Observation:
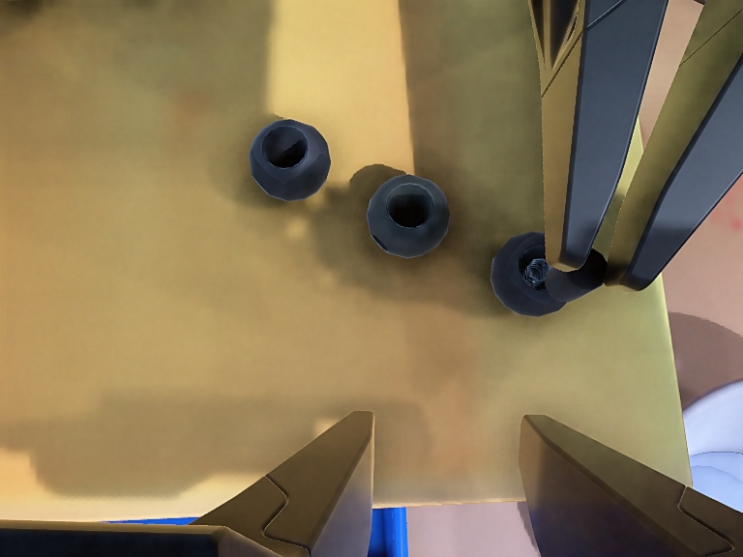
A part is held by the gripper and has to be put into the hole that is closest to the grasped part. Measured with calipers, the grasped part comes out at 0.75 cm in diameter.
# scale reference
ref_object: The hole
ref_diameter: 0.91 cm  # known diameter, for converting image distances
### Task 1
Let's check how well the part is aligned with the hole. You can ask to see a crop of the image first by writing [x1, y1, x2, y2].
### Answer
[500, 200, 630, 330]
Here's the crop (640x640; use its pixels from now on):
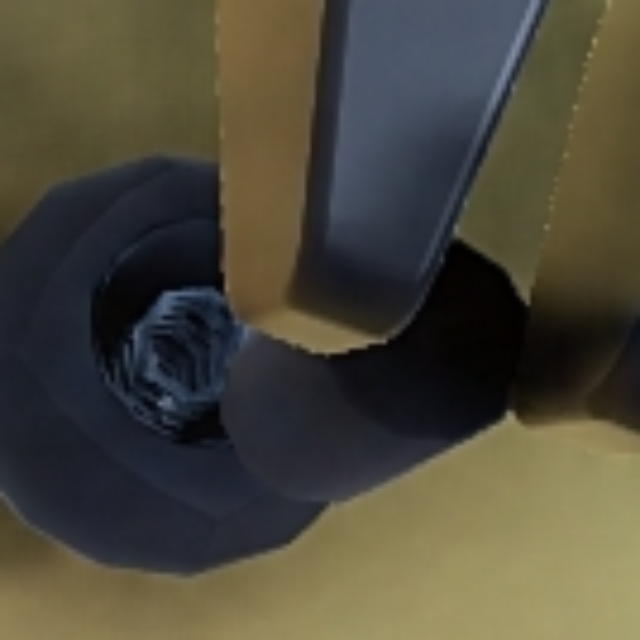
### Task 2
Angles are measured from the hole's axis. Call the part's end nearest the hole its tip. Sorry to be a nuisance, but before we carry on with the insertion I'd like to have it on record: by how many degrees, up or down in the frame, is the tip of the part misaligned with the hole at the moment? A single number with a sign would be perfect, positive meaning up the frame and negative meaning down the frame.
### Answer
-2°
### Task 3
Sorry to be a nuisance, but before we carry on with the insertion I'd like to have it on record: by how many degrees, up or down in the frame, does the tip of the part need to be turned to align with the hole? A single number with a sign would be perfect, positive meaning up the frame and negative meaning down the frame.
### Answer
+2°
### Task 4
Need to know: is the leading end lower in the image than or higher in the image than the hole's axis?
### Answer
Lower
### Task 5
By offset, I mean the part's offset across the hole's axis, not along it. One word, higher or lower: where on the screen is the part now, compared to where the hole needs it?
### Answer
lower
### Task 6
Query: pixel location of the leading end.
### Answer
x=313, y=409
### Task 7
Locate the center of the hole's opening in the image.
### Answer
x=211, y=330
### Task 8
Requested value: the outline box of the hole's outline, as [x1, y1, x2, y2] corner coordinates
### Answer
[98, 220, 324, 441]
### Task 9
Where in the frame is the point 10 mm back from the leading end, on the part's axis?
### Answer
x=403, y=350
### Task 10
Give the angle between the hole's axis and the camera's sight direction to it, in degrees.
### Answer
20
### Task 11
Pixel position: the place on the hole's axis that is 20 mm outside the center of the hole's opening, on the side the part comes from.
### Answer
x=376, y=207
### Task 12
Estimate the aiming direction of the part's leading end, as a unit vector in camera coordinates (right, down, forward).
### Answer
[0.00, 0.22, 0.98]
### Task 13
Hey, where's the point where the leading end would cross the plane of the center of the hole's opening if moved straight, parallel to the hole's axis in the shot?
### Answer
x=293, y=421
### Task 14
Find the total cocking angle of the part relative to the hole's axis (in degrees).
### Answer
2
